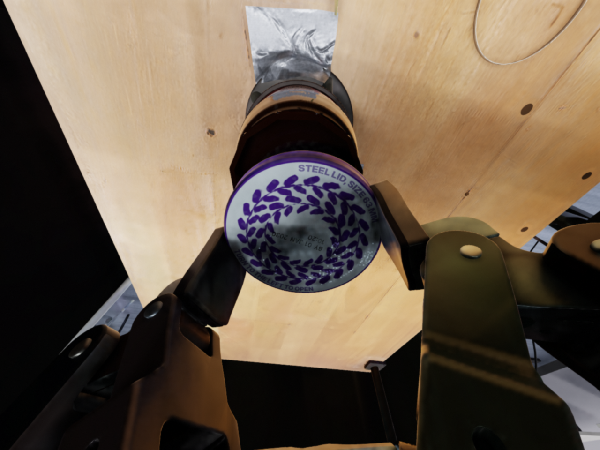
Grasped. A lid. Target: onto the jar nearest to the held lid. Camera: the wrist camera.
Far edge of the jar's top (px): (296, 236)
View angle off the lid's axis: 32°
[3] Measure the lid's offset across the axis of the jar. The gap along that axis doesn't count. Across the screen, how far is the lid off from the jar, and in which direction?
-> 3.2 mm to the right
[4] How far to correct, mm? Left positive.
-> 3.2 mm
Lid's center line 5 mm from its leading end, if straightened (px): (303, 235)
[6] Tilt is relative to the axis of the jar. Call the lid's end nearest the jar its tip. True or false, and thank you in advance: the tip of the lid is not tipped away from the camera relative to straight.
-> False
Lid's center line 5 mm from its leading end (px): (302, 234)
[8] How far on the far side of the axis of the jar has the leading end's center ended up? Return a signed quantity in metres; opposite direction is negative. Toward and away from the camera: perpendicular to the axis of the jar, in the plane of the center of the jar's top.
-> 0.0145
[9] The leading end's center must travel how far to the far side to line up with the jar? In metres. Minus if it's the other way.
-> -0.0145
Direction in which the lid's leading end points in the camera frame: [0.05, -0.51, 0.86]
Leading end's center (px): (302, 228)
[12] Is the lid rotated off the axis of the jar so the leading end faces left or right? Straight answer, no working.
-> Right
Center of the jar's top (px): (296, 186)
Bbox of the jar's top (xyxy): [229, 113, 361, 236]
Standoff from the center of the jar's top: 0.0125 m
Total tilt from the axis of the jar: 6°
